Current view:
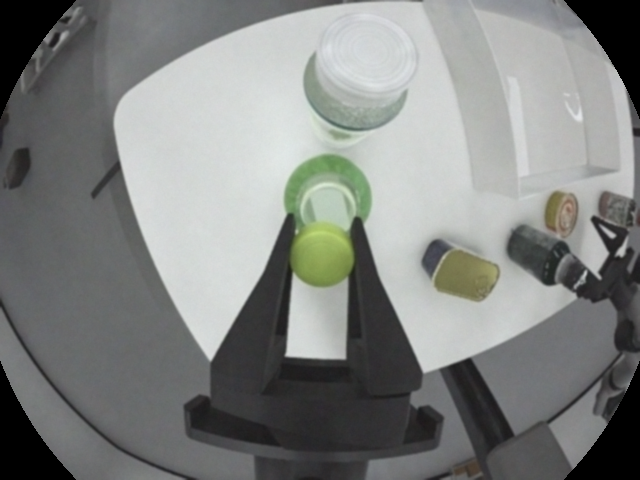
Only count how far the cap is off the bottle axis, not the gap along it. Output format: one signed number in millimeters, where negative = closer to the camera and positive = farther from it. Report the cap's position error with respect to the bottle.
16

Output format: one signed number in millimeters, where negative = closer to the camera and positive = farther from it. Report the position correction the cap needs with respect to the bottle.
-16

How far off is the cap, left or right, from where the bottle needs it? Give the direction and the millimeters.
3 mm left

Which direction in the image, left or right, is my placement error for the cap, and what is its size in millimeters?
Left, 3 mm

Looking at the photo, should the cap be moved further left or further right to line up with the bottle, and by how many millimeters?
Further right, 3 mm
